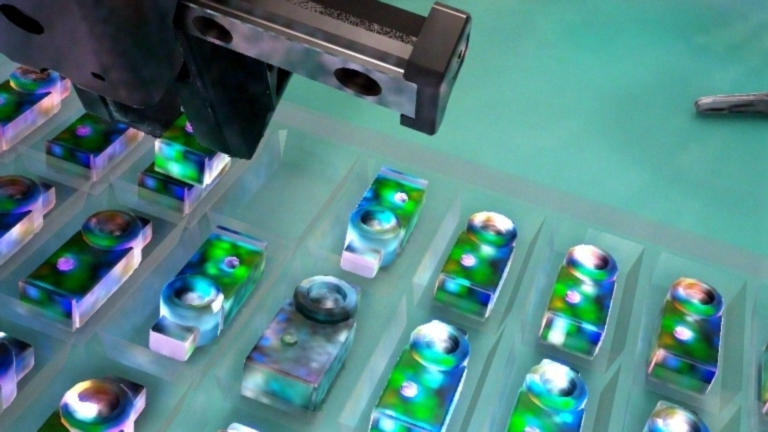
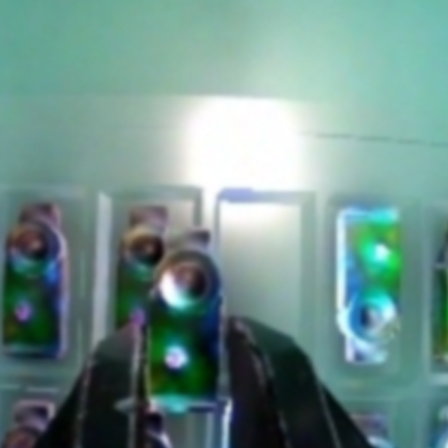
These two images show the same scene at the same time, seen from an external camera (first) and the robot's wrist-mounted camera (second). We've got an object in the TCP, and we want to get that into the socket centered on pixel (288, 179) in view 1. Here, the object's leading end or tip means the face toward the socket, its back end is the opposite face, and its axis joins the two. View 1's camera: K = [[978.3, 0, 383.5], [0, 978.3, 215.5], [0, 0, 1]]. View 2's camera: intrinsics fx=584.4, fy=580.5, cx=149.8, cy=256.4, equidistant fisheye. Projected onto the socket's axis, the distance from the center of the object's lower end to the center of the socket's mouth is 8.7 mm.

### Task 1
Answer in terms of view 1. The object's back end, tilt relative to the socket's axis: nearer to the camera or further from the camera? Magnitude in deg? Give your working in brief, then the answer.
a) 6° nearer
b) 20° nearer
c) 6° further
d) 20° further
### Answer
Leading end at (214, 138)
10 mm back along its center line: (216, 103)
If it were straight, that would be at (216, 100)
The difference has a component of 2.5 px nearer to the camera
At about 2.3 px/mm, that's 2.5 / 2.3 = 1.1 mm
Its back end leans asin(1.1 / 10) = 6° that way, so its leading end points further from the camera
=> a

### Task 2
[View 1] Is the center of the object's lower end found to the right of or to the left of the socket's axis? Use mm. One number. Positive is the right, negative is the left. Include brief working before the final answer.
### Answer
Leading end at (214, 138), socket at (288, 179)
Gap along the axis ≈ 8.7 mm
Pushed straight in, it lands at (211, 171)
Its miss has a component of 76.9 px to the left
Scale that way ≈ 4.37 px/mm
Offset = 76.9 / 4.37 = 17.6 mm
=> -17.6
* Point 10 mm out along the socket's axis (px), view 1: (292, 143)
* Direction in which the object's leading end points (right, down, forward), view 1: [-0.17, 0.73, 0.66]
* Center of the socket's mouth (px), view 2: (265, 286)
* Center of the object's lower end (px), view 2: (184, 315)
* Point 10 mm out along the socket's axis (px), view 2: (273, 284)
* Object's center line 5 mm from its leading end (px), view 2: (185, 318)
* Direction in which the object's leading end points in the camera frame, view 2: [0.00, -0.01, 1.00]
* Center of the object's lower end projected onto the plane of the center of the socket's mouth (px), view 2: (183, 315)
